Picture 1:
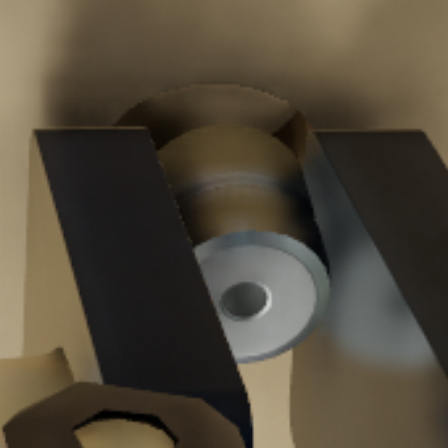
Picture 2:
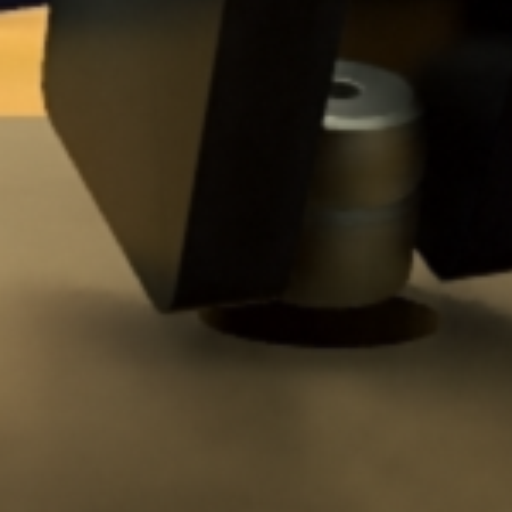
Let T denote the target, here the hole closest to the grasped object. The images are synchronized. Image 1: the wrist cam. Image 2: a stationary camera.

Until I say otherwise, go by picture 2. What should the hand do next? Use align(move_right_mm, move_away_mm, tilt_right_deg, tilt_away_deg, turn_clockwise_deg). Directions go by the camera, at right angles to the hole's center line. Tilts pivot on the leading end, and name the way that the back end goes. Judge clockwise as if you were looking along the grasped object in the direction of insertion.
align(0.3, 0.5, -3, 12, 0)
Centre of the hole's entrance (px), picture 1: (207,160)
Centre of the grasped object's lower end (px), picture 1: (219,190)
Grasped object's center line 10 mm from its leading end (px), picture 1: (243,291)
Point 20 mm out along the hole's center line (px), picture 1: (234,417)
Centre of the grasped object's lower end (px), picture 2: (316,269)
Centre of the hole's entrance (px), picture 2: (319,315)
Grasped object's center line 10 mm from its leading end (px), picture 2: (335,104)
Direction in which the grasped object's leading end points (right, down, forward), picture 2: [-0.03, 0.86, 0.52]
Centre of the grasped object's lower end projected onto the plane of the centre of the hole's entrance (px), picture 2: (313,317)
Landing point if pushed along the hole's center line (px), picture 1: (215,157)
